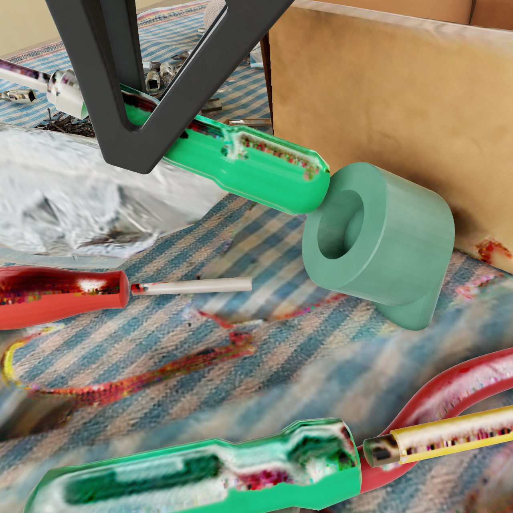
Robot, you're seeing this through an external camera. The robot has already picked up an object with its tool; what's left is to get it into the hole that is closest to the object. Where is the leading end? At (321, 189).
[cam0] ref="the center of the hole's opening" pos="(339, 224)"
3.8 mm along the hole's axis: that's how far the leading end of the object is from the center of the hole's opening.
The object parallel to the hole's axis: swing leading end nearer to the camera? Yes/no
no
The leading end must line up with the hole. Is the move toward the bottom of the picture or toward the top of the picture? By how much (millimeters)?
down, 9.4 mm
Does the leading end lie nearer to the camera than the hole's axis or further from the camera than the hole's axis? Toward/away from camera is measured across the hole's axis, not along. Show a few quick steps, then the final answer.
Leading end at (321, 189), hole at (339, 224)
Gap along the axis ≈ 3.8 mm
Pushed straight in, it lands at (329, 192)
Its miss has a component of 20.9 px further from the camera
Scale that way ≈ 1.55 px/mm
Offset = 20.9 / 1.55 = 13.5 mm
Final answer: further
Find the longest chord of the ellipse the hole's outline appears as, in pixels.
73 px
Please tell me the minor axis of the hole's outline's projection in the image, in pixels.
41 px
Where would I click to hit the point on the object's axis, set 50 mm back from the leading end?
(188, 142)
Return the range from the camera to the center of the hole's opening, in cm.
16.0 cm
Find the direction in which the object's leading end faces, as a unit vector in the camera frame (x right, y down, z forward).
[0.93, 0.28, 0.24]
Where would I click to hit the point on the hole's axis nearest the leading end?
(330, 221)
